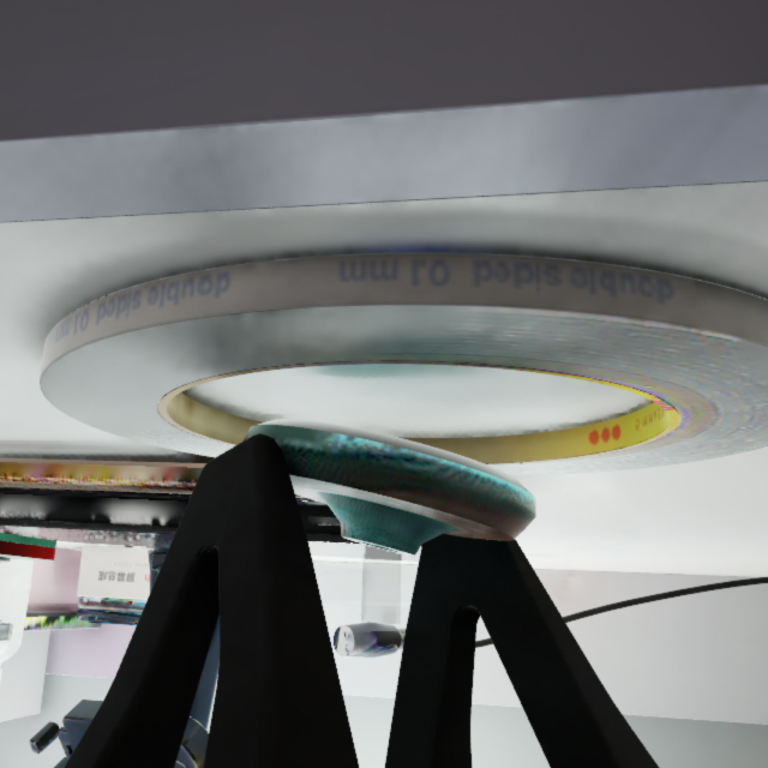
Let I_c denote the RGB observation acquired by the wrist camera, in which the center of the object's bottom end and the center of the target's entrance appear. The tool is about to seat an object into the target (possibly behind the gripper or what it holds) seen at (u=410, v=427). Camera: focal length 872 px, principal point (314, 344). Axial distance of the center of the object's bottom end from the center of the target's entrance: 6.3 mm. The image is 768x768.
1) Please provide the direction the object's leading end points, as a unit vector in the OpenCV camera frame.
[0.25, -0.94, 0.23]
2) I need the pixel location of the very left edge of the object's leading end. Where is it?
(260, 421)
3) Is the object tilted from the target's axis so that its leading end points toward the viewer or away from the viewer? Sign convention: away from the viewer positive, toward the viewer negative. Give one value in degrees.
-1
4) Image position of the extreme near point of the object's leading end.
(390, 429)
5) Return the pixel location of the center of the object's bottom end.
(392, 453)
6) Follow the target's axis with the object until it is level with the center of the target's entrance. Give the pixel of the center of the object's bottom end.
(393, 411)
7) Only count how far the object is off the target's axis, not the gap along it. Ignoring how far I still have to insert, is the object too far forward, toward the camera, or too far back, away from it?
It's too far forward.
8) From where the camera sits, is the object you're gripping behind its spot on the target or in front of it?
In front
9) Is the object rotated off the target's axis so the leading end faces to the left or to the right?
right
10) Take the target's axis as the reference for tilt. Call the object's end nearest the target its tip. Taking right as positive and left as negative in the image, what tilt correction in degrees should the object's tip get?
-12°
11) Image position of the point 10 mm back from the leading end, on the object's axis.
(376, 519)
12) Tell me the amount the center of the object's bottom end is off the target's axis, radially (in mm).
12.0
